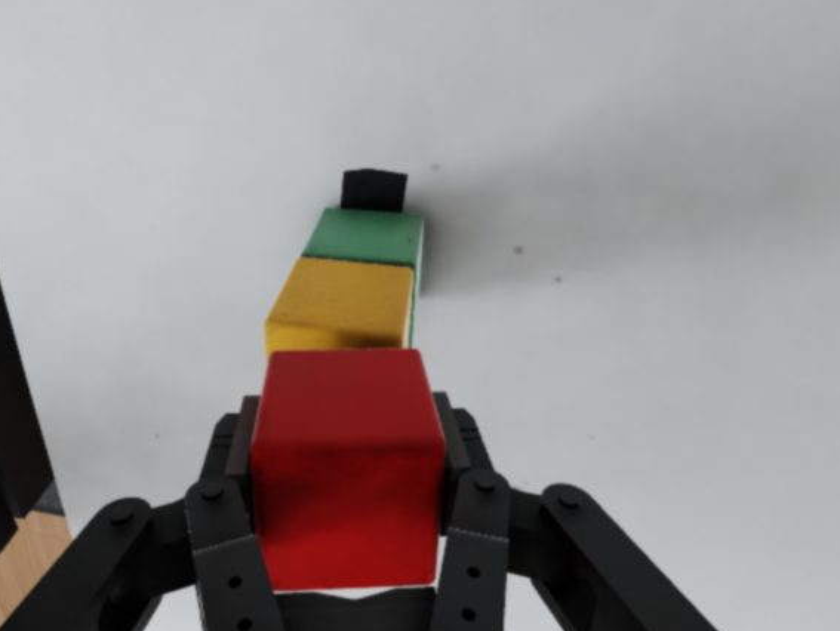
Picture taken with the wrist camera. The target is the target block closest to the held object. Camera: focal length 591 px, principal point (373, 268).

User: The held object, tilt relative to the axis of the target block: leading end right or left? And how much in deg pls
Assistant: Left, 9.1 degrees
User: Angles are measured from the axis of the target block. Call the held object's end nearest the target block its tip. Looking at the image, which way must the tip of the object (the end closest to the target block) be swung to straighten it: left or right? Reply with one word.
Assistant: right
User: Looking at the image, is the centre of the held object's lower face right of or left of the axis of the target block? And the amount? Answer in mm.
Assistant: Right, 6.8 mm
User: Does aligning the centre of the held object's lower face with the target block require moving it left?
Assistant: Yes
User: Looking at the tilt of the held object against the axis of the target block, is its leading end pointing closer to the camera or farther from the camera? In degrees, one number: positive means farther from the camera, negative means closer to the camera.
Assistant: 11.6
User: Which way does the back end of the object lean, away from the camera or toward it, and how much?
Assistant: Toward the camera, 11.6 degrees.
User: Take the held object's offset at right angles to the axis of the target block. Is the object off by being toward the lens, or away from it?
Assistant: Toward the lens, 4.4 mm.
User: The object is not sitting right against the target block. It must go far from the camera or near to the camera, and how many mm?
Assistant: Far from the camera, by 4.4 mm.
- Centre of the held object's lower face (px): (345, 411)
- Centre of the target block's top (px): (331, 385)
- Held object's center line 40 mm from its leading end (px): (348, 501)
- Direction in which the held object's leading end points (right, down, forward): [-0.06, -0.36, 0.93]
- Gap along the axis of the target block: 14.6 mm
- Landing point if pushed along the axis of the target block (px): (352, 381)
